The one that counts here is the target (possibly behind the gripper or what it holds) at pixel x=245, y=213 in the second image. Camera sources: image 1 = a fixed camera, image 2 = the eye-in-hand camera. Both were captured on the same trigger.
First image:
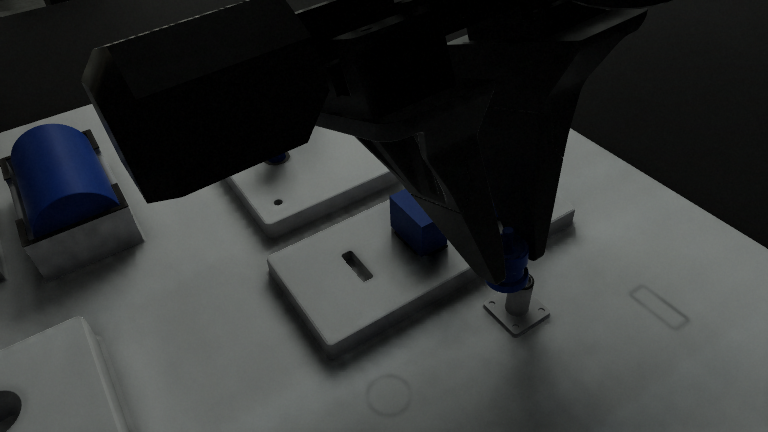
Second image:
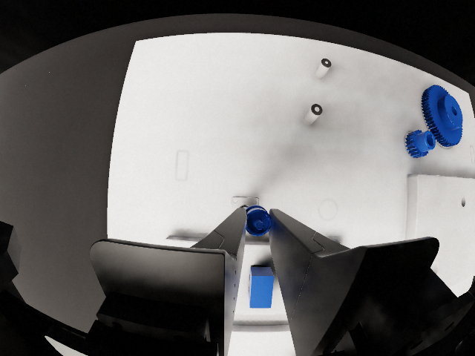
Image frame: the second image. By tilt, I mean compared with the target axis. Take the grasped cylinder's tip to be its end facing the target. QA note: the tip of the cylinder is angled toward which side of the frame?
Left
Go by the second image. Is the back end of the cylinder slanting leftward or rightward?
It slants rightward.
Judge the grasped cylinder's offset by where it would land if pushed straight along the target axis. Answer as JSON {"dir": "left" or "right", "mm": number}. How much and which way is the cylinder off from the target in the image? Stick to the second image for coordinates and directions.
{"dir": "right", "mm": 5}
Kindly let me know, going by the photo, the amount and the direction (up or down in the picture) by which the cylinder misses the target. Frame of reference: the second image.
Down, 2 mm
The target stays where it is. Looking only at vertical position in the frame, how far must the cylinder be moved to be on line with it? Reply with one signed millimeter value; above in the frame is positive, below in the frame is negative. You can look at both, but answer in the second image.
+2 mm
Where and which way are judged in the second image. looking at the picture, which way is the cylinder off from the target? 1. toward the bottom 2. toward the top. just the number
1
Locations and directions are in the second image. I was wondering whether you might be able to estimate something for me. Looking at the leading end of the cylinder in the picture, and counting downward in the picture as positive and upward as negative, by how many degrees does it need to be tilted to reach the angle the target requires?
+4°
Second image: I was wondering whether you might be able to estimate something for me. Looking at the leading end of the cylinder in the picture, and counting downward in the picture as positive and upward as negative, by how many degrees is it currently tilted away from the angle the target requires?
-4°
